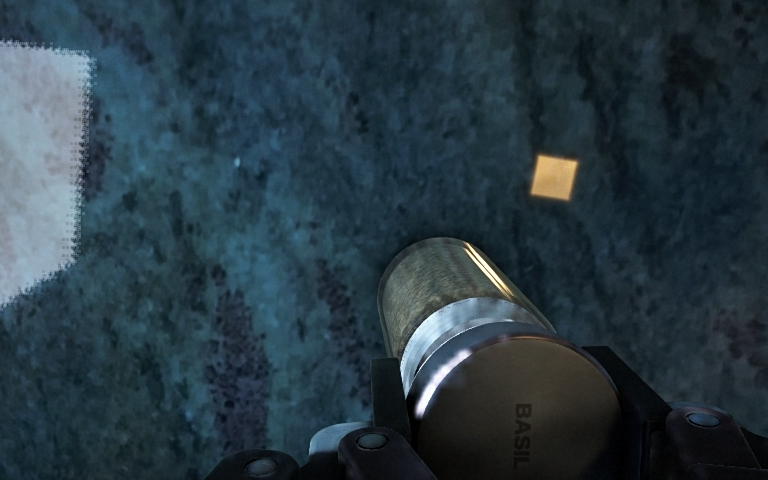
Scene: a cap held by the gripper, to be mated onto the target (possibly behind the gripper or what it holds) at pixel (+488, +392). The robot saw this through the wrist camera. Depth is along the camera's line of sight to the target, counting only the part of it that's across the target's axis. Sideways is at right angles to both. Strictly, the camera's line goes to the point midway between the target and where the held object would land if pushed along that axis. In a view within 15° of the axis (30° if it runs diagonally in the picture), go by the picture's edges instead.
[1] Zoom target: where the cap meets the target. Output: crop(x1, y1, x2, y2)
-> crop(340, 190, 630, 480)
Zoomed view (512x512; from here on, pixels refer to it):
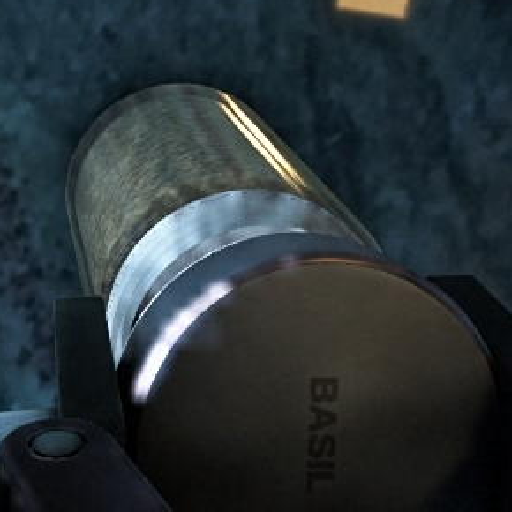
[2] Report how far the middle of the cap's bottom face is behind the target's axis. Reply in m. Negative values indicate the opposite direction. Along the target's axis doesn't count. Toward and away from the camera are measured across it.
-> 0.0005
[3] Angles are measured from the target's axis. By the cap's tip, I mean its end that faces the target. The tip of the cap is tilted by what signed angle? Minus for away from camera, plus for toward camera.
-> -5°
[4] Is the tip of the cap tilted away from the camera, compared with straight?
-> Yes
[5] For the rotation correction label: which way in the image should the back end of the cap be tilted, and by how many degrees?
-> Left, 4°
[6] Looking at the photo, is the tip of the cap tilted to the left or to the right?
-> To the left.
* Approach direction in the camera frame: [-0.06, -0.20, 0.98]
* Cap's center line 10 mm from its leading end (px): (309, 439)
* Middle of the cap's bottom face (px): (287, 409)
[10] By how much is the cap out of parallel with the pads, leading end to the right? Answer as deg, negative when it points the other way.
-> -3
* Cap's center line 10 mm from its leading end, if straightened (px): (307, 448)
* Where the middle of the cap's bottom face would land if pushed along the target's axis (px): (263, 360)
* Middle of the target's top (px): (262, 357)
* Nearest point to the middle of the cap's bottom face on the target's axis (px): (286, 405)
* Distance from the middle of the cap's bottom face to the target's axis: 0.0005 m
